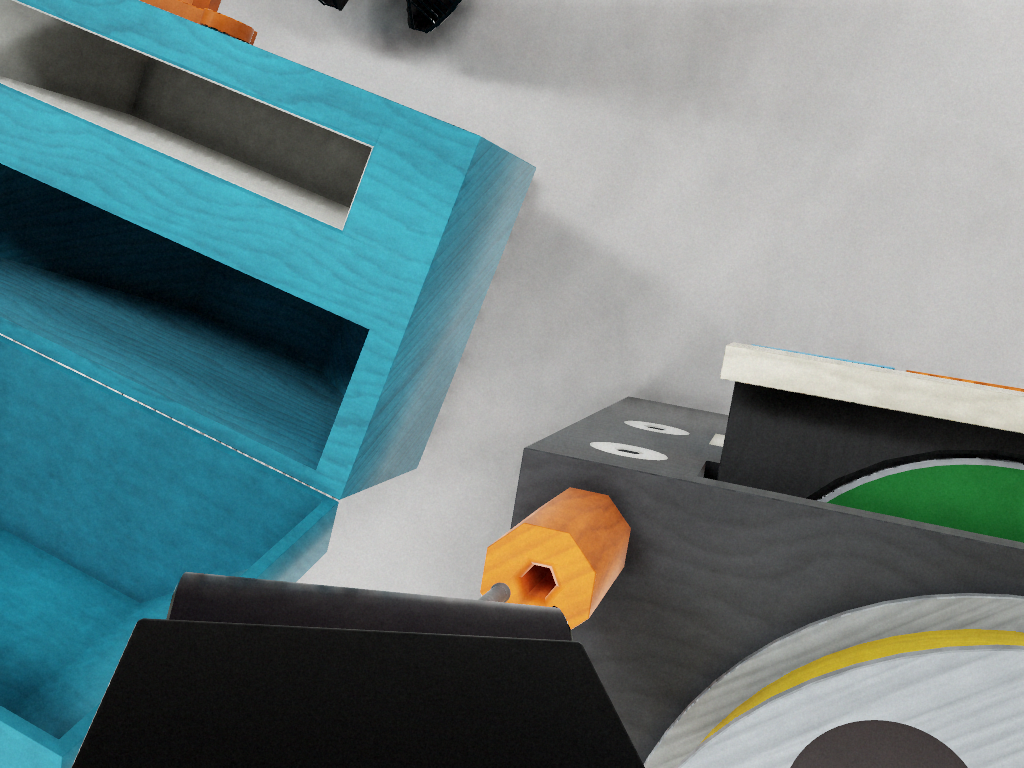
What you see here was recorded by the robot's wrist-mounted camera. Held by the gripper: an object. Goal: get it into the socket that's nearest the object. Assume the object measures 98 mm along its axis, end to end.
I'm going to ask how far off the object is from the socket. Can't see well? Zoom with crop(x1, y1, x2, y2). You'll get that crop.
crop(460, 470, 610, 620)
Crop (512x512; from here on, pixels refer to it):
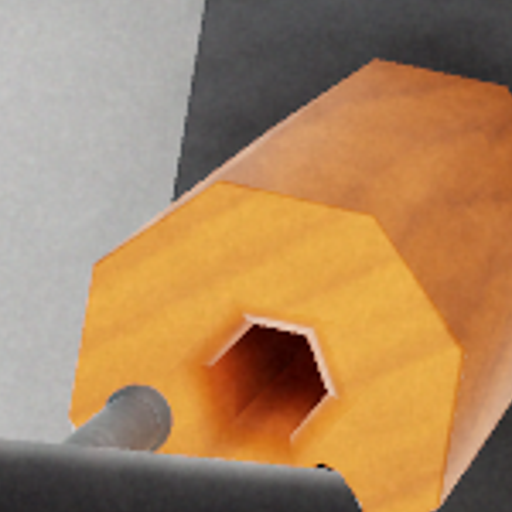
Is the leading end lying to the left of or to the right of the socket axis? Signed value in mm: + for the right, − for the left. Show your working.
Leading end at (148, 411), socket at (262, 385)
Gap along the axis ≈ 23.4 mm
Pushed straight in, it lands at (257, 308)
Its miss has a component of 5.2 px to the left
Scale that way ≈ 17.27 px/mm
Offset = 5.2 / 17.27 = 0.3 mm
Answer: -0.3
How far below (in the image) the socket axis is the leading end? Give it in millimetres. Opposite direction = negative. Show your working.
Leading end at (148, 411), socket at (262, 385)
Gap along the axis ≈ 23.4 mm
Pushed straight in, it lands at (257, 308)
Its miss has a component of 77.4 px toward the top of the picture
Scale that way ≈ 17.48 px/mm
Offset = 77.4 / 17.48 = 4.4 mm
Answer: -4.4
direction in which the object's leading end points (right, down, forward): [0.31, -0.08, 0.95]
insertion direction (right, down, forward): [0.25, -0.06, 0.96]
